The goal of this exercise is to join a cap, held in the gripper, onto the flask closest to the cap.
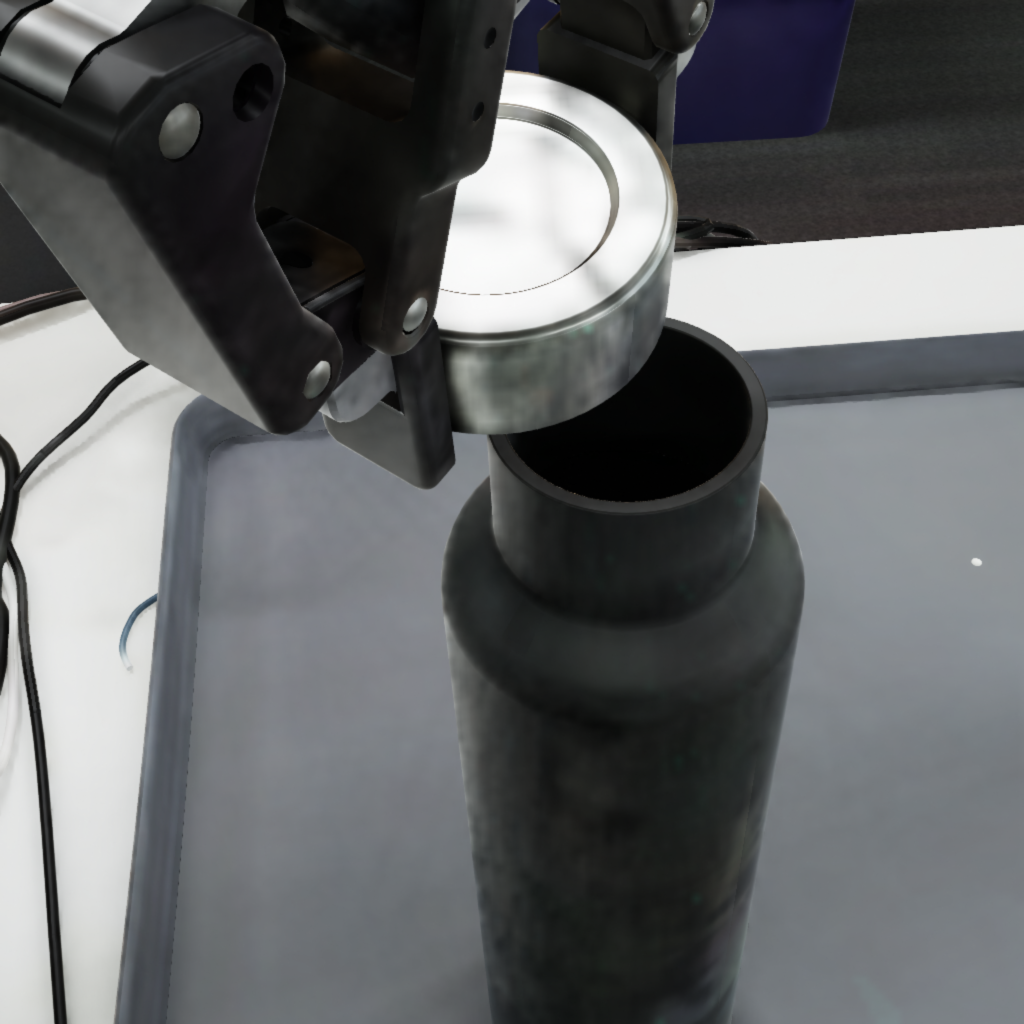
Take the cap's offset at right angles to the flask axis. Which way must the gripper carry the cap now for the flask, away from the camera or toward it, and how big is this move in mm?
Toward the camera, 1 mm.
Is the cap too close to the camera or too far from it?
Too far
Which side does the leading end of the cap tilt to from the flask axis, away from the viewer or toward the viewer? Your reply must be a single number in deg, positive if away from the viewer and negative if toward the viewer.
8
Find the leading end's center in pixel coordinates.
(491, 293)
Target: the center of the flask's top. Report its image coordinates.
(626, 407)
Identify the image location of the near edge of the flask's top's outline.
(632, 515)
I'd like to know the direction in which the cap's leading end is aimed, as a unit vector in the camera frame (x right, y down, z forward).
[0.01, 0.54, 0.84]
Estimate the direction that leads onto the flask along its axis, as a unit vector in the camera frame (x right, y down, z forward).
[0.04, 0.65, 0.76]
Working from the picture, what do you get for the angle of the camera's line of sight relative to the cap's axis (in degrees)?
41 degrees
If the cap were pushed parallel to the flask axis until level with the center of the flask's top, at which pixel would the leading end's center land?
(498, 405)
